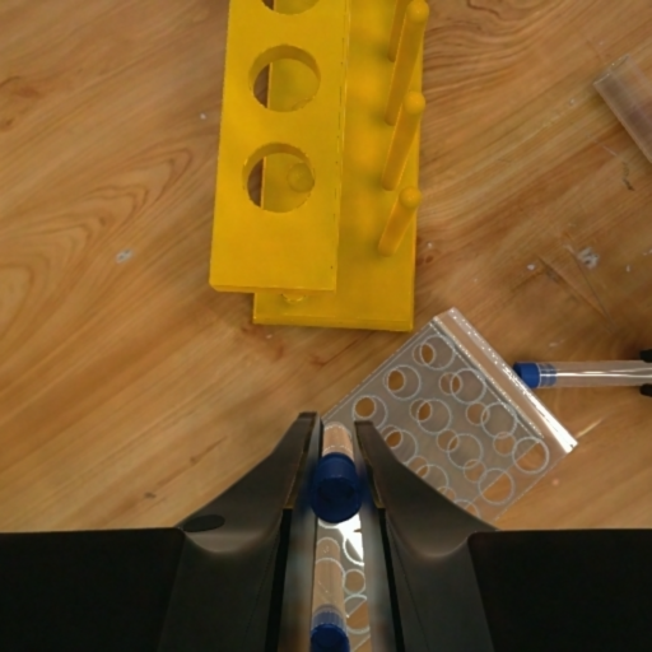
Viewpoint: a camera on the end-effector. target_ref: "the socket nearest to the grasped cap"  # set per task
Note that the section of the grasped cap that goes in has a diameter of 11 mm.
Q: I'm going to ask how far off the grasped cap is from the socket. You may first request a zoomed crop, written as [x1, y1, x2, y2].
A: [270, 410, 400, 540]
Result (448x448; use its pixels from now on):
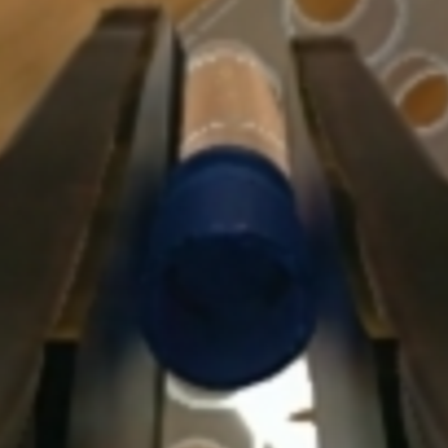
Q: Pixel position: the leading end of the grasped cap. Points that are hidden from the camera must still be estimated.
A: (227, 197)
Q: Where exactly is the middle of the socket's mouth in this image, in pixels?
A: (233, 188)
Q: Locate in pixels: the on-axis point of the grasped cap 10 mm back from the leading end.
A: (227, 263)
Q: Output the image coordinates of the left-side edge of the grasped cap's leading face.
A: (160, 197)
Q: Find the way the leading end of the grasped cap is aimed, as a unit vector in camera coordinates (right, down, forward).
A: [0.03, -0.19, 0.98]
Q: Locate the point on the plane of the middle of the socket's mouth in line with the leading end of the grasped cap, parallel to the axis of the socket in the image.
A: (226, 162)
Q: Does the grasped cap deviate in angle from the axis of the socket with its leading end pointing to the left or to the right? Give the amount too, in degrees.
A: Right, 1 degree
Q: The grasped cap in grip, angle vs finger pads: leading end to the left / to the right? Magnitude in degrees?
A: 0 degrees
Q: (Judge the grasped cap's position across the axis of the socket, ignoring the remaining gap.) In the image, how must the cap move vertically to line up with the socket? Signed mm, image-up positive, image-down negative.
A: -2.3 mm
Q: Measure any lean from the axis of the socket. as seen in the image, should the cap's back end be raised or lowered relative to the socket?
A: it should be raised.
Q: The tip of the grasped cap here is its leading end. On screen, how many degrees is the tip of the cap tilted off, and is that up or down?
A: 16°, up
